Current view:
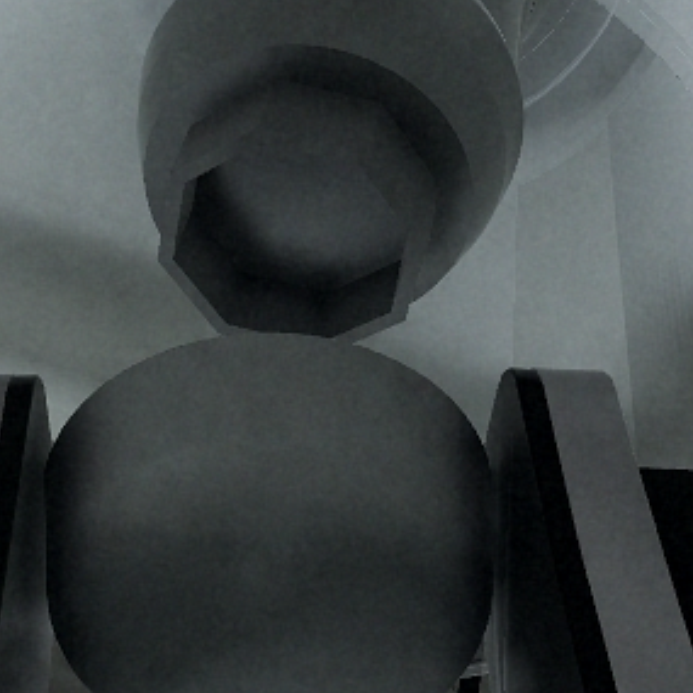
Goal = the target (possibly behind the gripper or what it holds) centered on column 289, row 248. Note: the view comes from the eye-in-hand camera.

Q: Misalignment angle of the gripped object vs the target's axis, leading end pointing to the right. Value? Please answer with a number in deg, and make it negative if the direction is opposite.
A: -11.2

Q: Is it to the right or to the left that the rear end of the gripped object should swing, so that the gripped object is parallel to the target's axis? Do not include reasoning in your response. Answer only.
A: left

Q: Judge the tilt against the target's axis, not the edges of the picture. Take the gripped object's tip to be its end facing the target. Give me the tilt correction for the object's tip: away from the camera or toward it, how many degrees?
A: Toward the camera, 2.9°

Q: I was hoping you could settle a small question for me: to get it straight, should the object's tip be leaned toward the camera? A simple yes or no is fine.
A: Yes

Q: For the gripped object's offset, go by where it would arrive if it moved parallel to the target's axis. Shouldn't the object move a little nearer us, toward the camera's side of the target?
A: No

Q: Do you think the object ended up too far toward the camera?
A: Yes

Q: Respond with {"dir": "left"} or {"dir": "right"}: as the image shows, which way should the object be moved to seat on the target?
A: {"dir": "left"}

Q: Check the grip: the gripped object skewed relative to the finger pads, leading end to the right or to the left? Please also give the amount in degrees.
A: 0.0°

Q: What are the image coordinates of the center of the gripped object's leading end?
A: (266, 508)

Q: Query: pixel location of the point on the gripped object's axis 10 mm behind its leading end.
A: (269, 619)

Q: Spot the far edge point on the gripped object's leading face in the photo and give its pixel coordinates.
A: (226, 652)

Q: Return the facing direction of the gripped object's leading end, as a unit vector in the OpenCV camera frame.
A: [0.02, -0.64, 0.77]

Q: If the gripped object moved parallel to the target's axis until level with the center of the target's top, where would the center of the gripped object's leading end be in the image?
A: (339, 218)

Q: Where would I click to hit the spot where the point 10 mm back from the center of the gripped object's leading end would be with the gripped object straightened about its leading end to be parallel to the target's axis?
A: (238, 617)
